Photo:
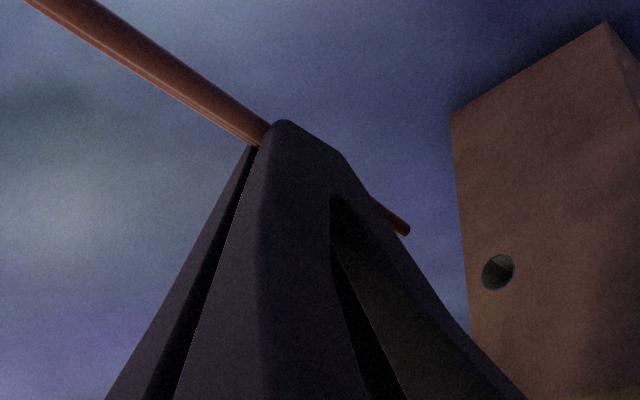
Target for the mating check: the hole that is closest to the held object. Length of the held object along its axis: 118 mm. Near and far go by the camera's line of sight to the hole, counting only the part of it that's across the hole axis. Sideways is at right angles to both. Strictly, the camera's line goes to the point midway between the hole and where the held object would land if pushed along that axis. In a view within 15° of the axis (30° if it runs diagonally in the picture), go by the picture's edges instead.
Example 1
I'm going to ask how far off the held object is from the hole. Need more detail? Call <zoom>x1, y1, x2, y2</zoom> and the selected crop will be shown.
<zoom>350, 190, 550, 390</zoom>
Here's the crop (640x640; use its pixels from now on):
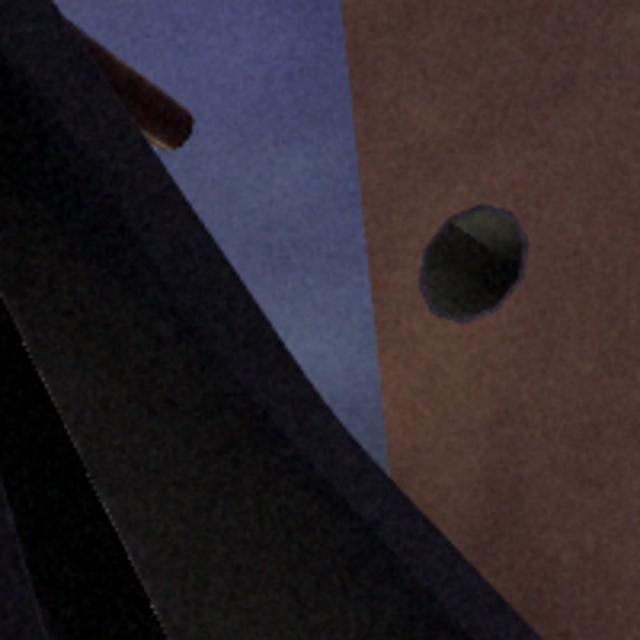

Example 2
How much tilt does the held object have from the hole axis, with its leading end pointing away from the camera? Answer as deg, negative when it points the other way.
3.2

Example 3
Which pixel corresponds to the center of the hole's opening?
(472, 263)

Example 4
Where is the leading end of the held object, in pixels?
(174, 129)

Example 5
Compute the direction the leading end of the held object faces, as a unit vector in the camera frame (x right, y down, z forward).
[0.69, 0.44, 0.57]

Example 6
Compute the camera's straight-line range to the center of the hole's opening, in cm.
13.4 cm

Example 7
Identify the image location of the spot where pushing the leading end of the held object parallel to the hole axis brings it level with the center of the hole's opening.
(437, 308)
